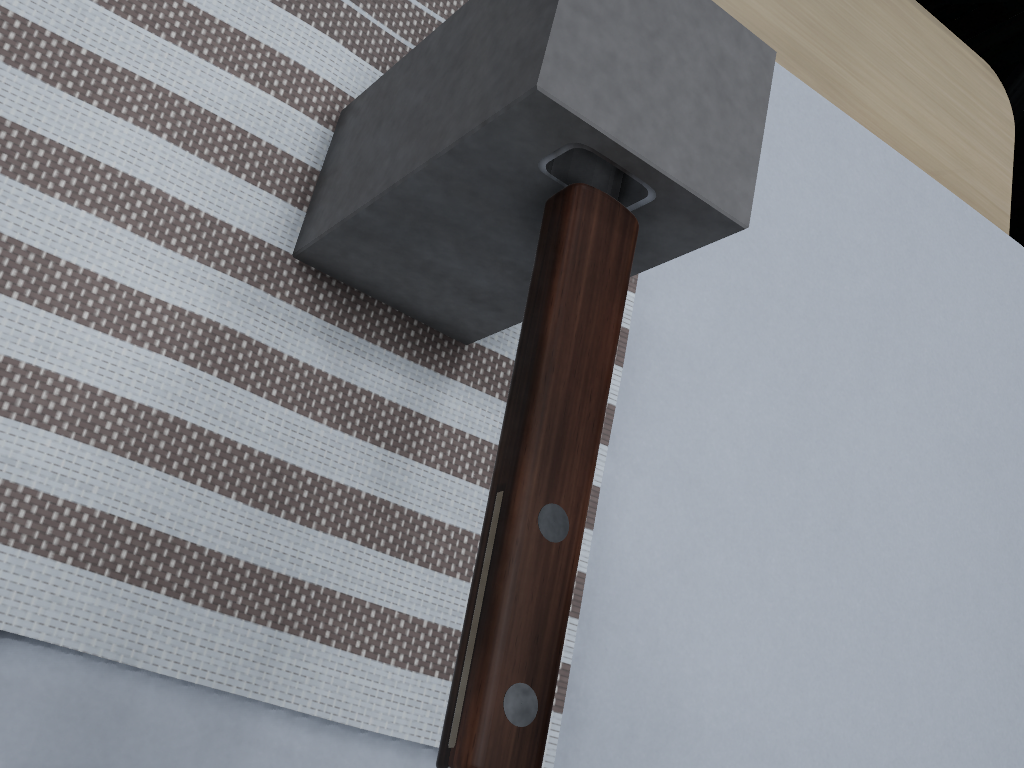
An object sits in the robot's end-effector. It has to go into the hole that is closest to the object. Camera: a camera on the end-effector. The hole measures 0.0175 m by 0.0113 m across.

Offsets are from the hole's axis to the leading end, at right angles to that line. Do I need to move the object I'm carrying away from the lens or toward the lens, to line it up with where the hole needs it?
I need to move it toward the lens.
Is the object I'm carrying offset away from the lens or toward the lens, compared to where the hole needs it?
It's offset away from the lens.
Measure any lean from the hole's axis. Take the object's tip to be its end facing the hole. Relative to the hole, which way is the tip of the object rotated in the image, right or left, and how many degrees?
Left, 2 degrees
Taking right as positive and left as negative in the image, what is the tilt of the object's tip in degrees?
-2°
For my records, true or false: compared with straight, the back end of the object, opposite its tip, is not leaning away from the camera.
True
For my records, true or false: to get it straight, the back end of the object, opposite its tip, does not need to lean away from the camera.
False
